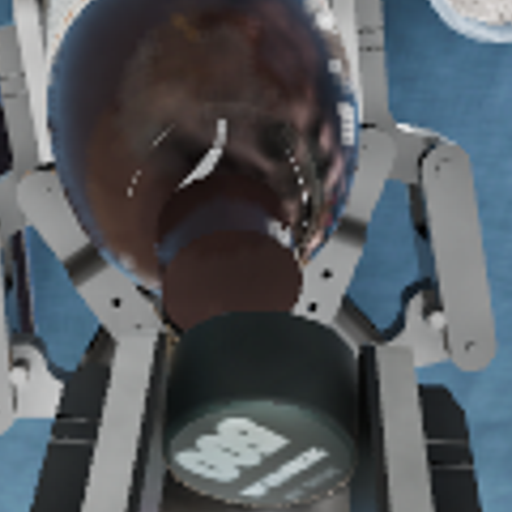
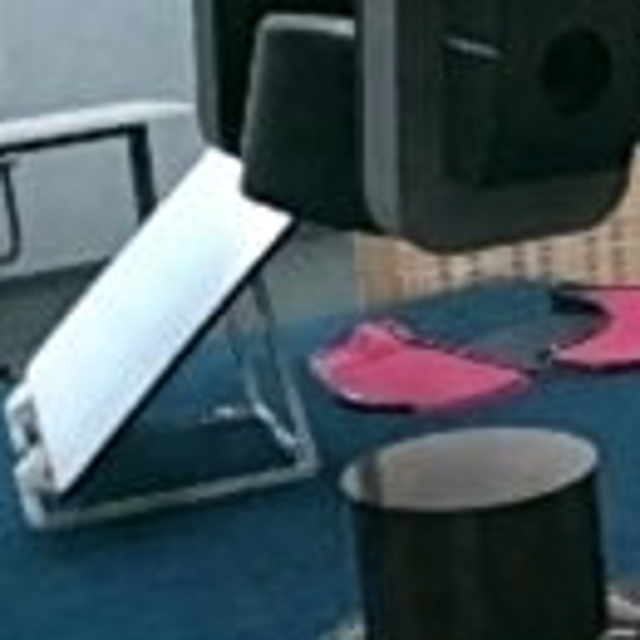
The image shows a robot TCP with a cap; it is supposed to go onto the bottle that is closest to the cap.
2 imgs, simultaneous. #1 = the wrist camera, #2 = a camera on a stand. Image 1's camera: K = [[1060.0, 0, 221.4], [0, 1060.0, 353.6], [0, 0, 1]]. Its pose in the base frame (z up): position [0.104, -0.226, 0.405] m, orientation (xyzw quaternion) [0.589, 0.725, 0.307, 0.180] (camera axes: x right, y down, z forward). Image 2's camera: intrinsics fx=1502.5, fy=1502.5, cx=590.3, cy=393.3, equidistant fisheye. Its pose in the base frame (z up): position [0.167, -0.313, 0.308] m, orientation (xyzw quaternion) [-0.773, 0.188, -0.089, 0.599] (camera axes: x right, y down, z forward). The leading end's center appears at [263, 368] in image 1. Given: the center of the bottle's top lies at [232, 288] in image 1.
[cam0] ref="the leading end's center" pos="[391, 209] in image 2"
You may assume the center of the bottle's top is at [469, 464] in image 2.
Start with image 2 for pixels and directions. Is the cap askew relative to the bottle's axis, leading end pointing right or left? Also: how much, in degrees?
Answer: 15° left
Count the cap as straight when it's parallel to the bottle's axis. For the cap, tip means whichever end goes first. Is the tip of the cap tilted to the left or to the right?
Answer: The tip is tilted to the left.
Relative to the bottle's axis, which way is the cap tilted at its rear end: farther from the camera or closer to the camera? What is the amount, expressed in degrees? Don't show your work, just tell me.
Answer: 2° closer
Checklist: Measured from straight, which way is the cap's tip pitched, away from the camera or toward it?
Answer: The tip is pitched 2° away from the camera.
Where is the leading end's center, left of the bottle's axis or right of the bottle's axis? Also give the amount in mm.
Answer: 4.4 mm left
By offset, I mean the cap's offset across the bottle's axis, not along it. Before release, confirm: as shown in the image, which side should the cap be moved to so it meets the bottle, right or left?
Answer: Right
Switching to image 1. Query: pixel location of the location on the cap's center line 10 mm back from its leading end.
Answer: [260, 425]
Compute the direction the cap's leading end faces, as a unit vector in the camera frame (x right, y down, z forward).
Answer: [0.06, -0.80, 0.60]
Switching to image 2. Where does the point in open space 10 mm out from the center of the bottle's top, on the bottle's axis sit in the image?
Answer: [457, 361]
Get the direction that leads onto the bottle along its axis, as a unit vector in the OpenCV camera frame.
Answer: [0.09, 0.96, 0.27]
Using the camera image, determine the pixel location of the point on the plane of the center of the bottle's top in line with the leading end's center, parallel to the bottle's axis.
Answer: [422, 471]
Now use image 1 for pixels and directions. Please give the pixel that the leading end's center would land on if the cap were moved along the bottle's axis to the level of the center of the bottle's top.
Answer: [243, 268]
